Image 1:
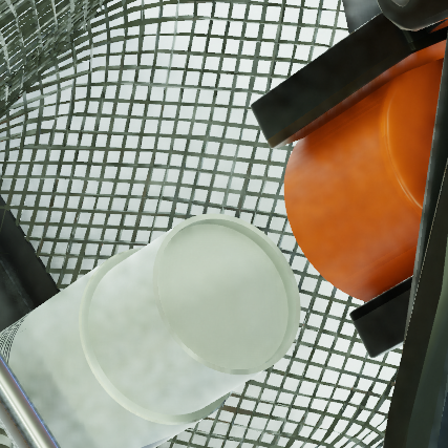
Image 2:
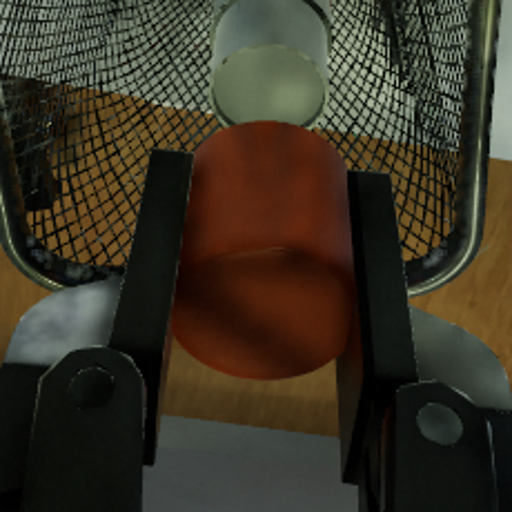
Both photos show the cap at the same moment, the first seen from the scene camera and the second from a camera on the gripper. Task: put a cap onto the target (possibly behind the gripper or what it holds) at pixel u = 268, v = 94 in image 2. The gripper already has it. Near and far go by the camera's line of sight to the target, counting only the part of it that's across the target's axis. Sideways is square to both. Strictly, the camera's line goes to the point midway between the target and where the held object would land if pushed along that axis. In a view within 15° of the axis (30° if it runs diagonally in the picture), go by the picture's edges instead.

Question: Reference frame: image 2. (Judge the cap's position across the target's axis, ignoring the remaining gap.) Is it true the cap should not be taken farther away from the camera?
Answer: No

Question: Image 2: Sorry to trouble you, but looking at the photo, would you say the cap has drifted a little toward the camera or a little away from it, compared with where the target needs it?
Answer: toward
